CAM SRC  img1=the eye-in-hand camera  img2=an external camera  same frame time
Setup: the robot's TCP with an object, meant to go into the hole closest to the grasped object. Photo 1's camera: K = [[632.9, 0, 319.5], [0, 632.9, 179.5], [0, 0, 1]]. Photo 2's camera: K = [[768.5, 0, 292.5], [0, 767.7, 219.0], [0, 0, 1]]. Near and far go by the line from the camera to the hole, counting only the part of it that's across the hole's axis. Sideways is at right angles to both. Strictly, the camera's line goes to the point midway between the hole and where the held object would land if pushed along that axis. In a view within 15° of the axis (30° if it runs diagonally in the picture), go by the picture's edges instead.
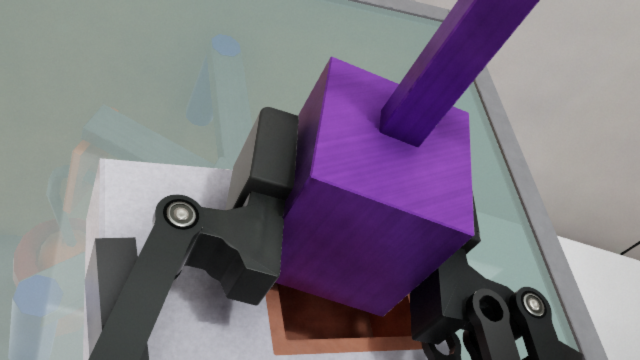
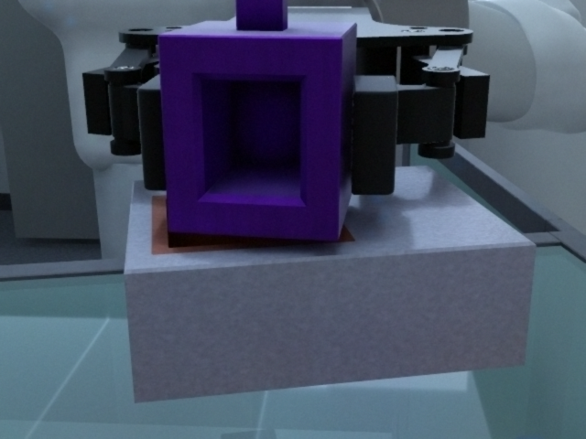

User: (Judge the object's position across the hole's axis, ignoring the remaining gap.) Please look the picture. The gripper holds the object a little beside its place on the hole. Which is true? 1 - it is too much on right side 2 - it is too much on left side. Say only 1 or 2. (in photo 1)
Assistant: 2
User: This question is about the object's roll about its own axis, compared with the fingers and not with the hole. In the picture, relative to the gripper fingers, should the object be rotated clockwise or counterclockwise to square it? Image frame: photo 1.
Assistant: It should be rotated counterclockwise.
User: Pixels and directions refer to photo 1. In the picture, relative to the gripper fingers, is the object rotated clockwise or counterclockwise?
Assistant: It's rotated clockwise.
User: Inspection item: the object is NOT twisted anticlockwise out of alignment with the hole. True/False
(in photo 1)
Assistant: True
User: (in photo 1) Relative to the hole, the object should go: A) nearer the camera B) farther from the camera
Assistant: A
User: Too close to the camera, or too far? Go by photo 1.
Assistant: Too far.
